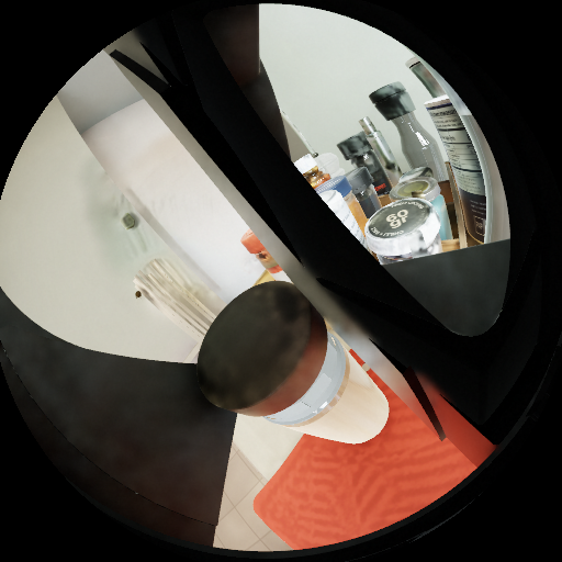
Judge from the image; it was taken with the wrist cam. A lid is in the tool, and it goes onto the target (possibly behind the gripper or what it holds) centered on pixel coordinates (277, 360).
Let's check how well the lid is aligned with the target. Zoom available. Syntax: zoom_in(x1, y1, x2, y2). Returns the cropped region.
zoom_in(190, 280, 370, 460)
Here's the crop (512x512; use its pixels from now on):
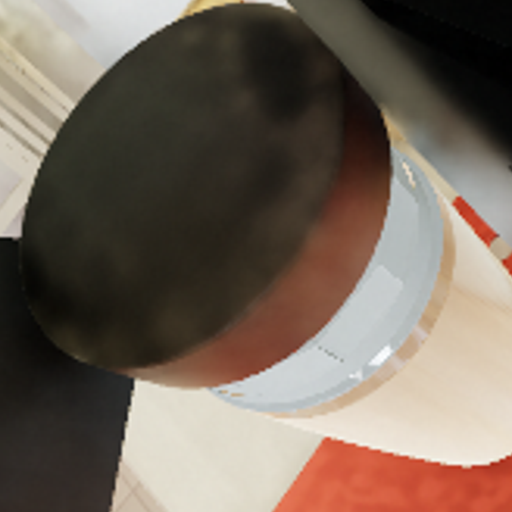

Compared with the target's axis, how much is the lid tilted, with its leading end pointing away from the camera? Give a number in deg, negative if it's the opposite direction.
8

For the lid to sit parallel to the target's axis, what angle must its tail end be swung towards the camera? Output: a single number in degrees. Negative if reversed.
-8

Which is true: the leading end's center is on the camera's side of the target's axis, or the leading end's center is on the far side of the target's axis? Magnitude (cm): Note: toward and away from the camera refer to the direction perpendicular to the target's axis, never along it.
0.0 cm

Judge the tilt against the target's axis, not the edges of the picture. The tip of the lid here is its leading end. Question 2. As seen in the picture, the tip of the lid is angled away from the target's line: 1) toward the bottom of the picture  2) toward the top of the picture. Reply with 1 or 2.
2

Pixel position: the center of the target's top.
[248, 230]

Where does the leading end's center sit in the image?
[213, 203]

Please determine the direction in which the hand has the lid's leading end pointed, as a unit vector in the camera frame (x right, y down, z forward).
[0.55, 0.63, 0.56]

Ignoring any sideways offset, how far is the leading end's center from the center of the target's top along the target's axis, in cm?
0.7 cm

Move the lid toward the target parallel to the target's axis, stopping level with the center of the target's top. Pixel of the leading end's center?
[246, 229]

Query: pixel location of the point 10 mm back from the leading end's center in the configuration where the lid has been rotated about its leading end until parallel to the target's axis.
[161, 162]

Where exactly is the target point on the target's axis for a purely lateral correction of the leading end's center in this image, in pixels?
[214, 204]
